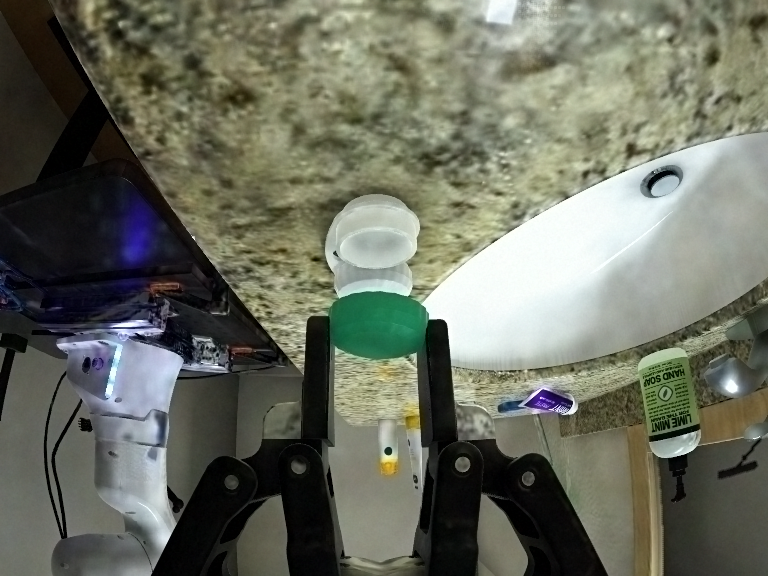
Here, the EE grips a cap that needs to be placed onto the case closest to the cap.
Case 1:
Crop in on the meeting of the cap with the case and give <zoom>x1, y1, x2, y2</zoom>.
<zoom>310, 190, 520, 400</zoom>
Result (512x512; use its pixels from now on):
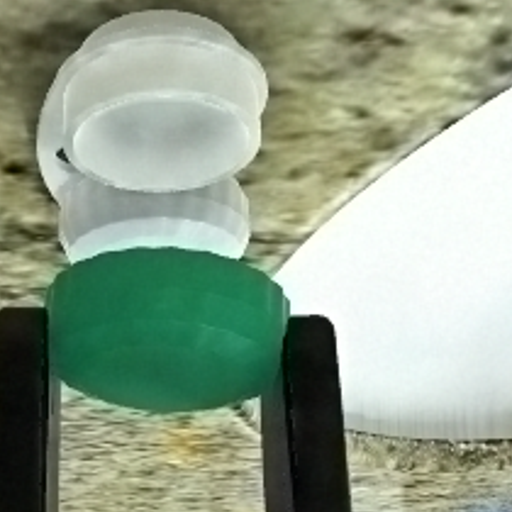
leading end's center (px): [167, 308]
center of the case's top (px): [162, 146]
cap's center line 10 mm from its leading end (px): [164, 379]
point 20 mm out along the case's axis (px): [166, 282]
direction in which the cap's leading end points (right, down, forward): [0.04, -0.85, 0.52]
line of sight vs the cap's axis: 63°
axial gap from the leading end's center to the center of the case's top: 21.9 mm
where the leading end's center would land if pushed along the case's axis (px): [163, 161]
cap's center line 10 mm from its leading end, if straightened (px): [169, 382]
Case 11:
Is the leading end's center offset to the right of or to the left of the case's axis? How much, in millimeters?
right, 0.1 mm
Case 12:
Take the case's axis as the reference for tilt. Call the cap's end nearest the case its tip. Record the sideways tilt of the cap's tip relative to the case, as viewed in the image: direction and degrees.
Right, 4°
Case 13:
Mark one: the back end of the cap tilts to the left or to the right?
left
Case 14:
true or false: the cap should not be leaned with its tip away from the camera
true
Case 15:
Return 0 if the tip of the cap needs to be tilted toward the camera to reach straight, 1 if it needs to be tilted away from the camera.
0
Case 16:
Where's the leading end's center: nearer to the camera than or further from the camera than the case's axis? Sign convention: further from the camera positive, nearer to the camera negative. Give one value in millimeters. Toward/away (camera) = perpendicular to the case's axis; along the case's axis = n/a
4.1
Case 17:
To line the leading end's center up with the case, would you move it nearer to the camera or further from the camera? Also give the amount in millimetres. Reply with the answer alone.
nearer, 4.1 mm
